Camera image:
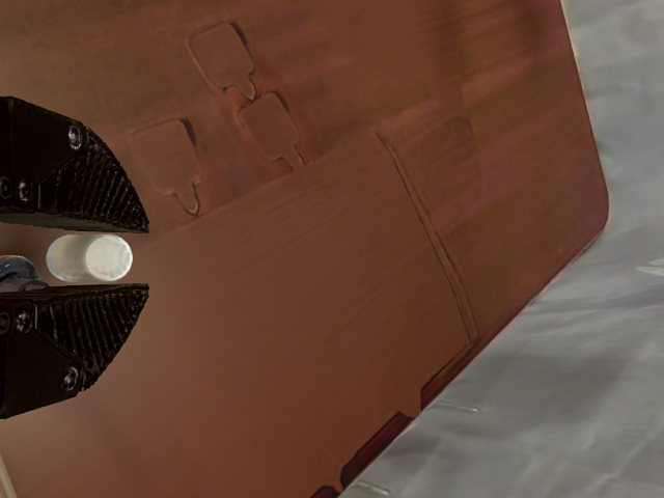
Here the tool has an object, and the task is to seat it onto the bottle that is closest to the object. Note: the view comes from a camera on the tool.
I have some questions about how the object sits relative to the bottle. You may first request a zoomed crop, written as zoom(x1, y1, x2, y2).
zoom(0, 190, 200, 390)
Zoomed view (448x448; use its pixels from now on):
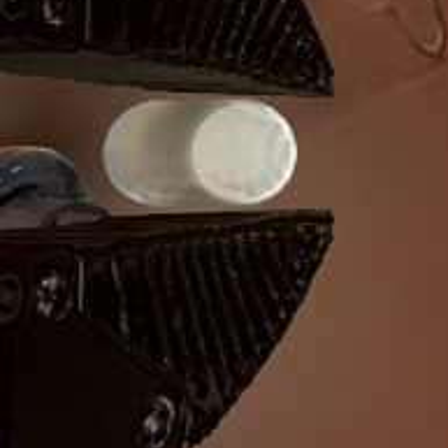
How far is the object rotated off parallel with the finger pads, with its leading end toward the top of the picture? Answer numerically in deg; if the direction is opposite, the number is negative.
0
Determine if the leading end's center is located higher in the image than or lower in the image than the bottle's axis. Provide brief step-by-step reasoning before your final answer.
Leading end at [160, 152], bottle at [78, 238]
Gap along the axis ≈ 16.7 mm
Pushed straight on, it lands at [134, 153]
Its miss has a component of 84.3 px toward the top of the picture
Scale that way ≈ 5.81 px/mm
Offset = 84.3 / 5.81 = 14.5 mm
Final answer: higher
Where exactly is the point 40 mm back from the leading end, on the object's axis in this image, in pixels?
[236, 153]
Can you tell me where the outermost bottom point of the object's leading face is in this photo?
[159, 205]
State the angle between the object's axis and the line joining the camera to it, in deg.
14°
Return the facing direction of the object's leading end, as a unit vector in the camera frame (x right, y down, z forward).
[-0.63, 0.01, 0.78]
